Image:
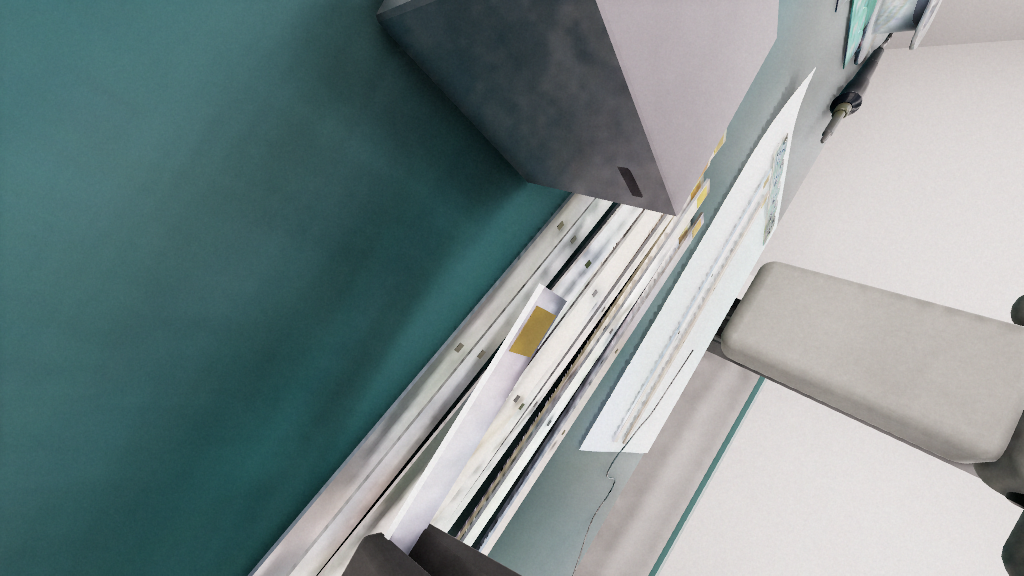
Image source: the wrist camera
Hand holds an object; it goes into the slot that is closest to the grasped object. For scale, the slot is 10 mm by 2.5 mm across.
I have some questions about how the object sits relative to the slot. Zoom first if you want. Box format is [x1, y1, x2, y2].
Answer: [370, 30, 750, 410]
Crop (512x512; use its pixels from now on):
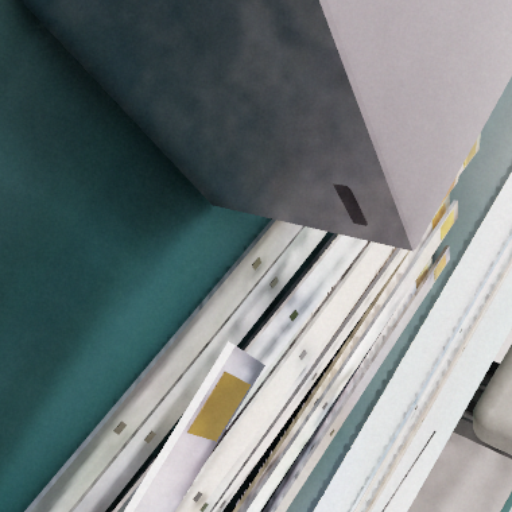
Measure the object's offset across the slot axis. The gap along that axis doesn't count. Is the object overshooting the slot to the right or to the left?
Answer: left
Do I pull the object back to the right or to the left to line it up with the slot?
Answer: right
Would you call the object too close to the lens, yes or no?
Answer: Yes
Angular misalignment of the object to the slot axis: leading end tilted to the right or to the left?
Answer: right
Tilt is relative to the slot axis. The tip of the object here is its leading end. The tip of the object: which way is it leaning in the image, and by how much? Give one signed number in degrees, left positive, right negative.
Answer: -3°
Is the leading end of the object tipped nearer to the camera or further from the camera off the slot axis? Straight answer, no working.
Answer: nearer
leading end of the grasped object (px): [247, 353]
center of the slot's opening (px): [351, 206]
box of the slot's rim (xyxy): [332, 183, 369, 226]
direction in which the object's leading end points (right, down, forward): [0.52, -0.85, -0.03]
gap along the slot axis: 25 mm
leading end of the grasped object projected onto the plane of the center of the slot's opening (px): [337, 192]
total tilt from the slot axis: 3 degrees
